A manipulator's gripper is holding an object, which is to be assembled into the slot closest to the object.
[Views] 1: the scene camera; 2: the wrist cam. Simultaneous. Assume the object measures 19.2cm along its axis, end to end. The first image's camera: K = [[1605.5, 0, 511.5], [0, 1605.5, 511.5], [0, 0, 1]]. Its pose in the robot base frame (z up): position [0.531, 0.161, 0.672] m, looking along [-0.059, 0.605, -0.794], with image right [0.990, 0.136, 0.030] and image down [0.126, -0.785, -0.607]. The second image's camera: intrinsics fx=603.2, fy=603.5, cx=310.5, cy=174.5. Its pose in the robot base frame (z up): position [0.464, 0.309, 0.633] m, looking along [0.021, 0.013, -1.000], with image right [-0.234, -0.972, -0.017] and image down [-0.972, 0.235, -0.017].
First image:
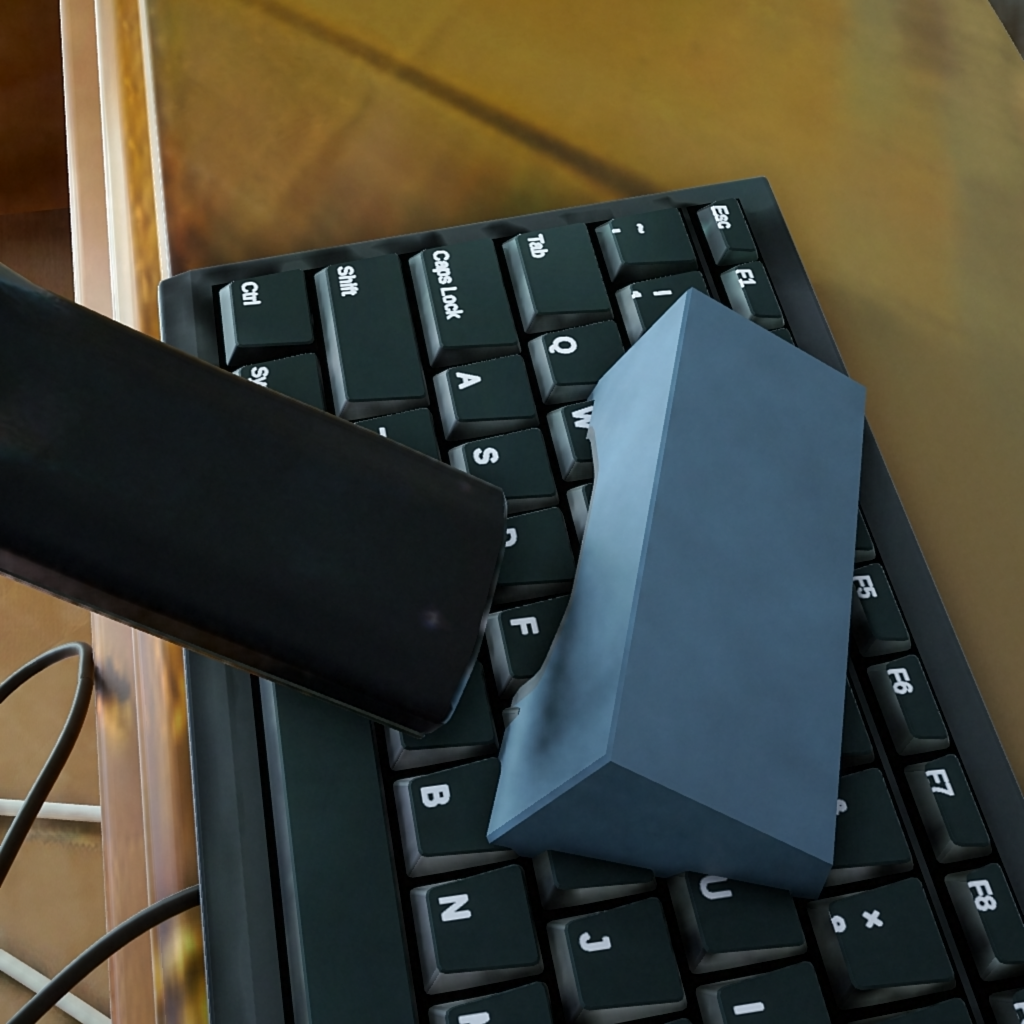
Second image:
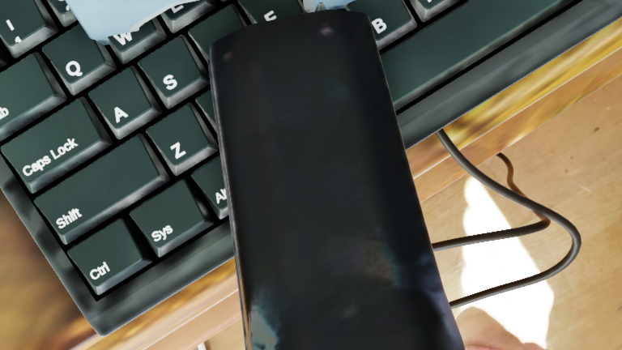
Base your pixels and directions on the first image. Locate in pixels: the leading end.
(484, 602)
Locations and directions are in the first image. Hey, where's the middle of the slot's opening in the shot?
(558, 547)
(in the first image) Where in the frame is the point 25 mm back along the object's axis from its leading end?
(347, 541)
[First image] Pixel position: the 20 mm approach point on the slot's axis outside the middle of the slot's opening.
(461, 498)
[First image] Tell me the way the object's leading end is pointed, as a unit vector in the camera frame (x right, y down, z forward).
[0.88, 0.41, 0.25]
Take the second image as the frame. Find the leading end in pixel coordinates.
(284, 27)
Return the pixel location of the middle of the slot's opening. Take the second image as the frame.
(216, 19)
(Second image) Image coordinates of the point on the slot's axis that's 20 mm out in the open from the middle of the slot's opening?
(221, 68)
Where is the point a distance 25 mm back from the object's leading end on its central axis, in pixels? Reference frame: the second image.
(296, 96)
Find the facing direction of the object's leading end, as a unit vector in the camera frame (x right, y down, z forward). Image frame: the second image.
[-0.16, -0.89, 0.44]
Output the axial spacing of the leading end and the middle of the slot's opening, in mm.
12.6 mm
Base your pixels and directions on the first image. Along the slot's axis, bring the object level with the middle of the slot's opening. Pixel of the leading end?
(549, 634)
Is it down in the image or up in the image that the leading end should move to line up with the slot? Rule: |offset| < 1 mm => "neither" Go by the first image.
Up
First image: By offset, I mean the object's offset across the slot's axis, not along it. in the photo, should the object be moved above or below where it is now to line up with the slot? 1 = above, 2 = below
1
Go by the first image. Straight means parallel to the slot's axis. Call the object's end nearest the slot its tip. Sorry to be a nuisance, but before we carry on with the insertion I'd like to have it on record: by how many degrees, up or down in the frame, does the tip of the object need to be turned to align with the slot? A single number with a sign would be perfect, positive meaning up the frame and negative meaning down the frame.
-2.0°
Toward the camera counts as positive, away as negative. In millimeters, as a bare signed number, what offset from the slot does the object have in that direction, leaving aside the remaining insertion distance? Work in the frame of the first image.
16.1
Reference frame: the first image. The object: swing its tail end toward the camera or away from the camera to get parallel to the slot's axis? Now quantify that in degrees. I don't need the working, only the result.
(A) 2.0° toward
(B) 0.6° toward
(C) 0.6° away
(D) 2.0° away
A
